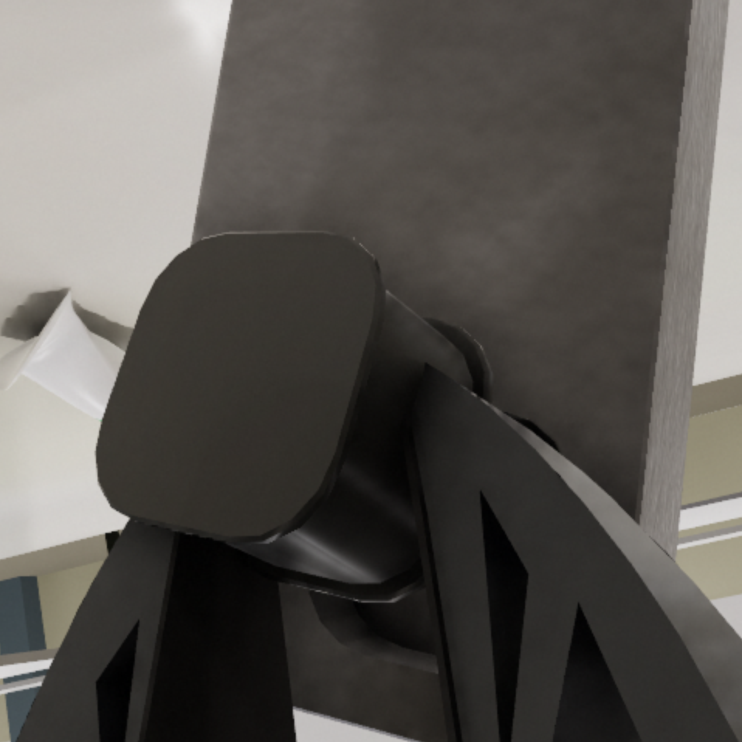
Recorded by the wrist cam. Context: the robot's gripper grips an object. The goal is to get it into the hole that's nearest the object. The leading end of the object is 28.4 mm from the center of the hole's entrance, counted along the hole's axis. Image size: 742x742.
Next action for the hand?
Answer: Swing the object's rear end 14.5° toward the bottom of the picture and 13.2° nearer to the camera, pivoting on its leading end. Move the object 7.6 mm toward the bottom of the picture and 1.4 mm further from the camera. Then push it straight in.
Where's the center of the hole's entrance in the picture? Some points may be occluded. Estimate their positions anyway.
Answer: (434, 533)
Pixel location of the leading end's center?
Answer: (360, 453)
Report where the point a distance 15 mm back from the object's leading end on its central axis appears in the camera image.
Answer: (269, 398)
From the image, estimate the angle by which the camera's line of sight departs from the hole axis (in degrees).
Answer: 17.7
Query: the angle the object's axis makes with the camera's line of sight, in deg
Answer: 37.8
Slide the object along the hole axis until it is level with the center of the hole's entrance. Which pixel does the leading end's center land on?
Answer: (448, 468)
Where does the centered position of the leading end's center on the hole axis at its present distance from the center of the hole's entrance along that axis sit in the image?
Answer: (341, 533)
